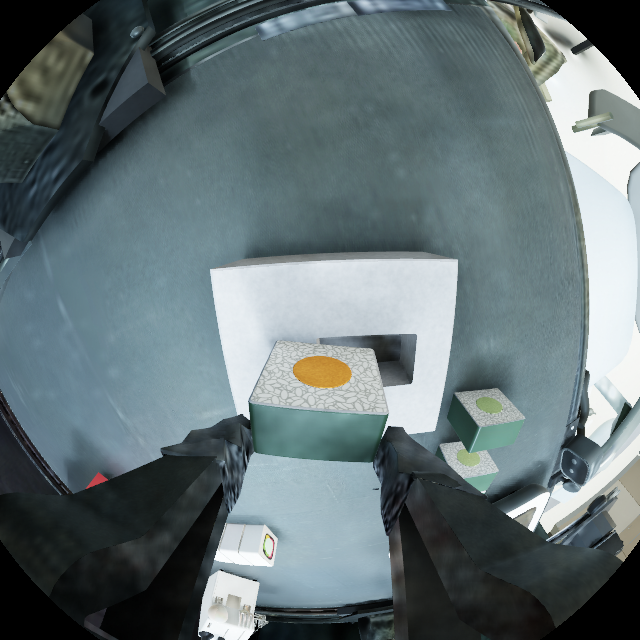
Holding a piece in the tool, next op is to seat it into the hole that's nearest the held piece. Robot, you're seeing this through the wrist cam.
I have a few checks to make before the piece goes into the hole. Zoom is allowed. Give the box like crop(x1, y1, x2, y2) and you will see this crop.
crop(180, 300, 490, 610)
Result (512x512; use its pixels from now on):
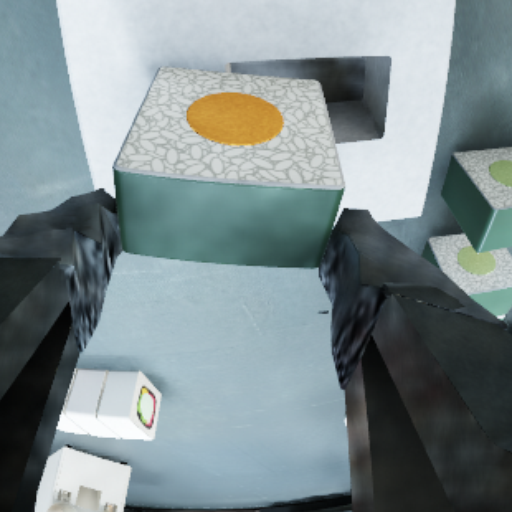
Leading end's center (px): [235, 111]
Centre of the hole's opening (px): [309, 104]
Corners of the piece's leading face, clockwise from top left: [158, 64], [320, 79], [306, 151], [159, 138]
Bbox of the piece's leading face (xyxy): [158, 64, 320, 151]
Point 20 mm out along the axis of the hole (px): [322, 149]
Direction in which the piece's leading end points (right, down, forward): [0.05, -0.37, 0.93]
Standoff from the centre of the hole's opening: 1.1 mm
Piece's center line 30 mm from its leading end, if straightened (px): [232, 189]
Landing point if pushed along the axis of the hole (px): [235, 109]
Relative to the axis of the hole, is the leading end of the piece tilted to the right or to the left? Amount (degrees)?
Right, 2°
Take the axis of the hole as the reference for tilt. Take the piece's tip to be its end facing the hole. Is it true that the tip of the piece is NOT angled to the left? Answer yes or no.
yes
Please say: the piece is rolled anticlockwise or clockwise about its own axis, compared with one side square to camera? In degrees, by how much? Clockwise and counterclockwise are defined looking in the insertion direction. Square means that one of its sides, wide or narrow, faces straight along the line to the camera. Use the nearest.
Clockwise, 1°
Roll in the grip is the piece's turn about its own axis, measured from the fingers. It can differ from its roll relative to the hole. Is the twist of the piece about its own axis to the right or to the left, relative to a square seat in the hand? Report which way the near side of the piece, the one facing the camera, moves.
Left
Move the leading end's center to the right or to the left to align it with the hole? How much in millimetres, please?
Right, 17.7 mm
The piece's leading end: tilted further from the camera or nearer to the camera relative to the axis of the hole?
Nearer
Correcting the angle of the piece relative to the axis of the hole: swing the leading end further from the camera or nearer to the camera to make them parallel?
Further
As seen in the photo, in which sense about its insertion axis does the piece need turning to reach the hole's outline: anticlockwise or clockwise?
anticlockwise
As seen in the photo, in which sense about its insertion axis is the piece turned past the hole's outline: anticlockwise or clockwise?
clockwise
